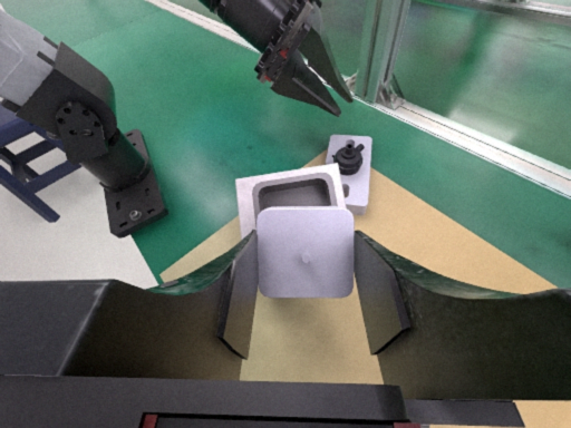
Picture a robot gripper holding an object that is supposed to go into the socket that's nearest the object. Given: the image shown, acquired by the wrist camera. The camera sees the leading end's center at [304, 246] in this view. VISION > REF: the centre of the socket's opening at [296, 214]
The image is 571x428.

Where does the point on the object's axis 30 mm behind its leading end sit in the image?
[305, 258]
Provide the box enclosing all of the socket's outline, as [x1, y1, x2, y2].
[257, 176, 338, 253]
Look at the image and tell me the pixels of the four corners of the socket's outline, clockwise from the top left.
[257, 187], [326, 176], [338, 243], [264, 253]
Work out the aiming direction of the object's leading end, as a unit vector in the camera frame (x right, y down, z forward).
[0.04, -0.08, 1.00]
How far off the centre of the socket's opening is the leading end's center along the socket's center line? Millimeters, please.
Can't tell exactly from nearly end-on: probably 17 to 36 mm. A side view would settle it.
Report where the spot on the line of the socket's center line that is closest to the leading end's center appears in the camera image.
[294, 208]
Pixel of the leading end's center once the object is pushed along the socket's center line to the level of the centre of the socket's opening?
[304, 247]
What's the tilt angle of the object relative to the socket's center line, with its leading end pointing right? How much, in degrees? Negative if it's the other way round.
-2
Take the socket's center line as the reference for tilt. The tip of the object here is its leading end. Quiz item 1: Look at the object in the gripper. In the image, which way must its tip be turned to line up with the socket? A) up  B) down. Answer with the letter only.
B
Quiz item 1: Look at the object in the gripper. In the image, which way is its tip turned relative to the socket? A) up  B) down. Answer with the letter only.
A
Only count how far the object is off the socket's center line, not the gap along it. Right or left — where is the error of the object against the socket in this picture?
Right
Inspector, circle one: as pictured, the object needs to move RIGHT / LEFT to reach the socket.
Left
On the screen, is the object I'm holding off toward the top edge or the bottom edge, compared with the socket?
bottom
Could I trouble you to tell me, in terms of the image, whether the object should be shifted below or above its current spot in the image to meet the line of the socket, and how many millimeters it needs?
Above, 25.3 mm
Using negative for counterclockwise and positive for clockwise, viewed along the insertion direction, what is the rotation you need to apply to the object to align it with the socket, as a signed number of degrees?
-8°
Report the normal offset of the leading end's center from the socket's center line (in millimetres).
26.0 mm
